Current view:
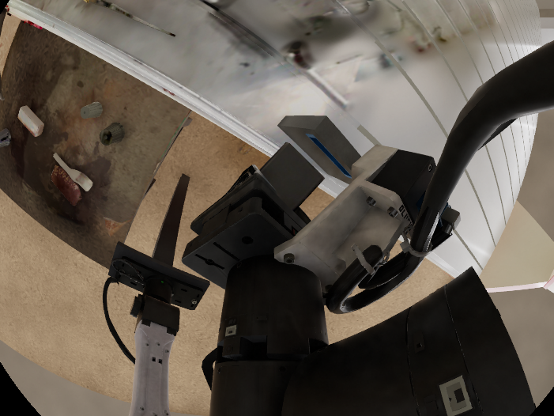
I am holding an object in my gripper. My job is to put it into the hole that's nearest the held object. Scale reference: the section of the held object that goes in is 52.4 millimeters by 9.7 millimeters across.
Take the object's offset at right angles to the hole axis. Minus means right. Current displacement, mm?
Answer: 16.7 mm
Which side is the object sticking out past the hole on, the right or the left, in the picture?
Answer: left
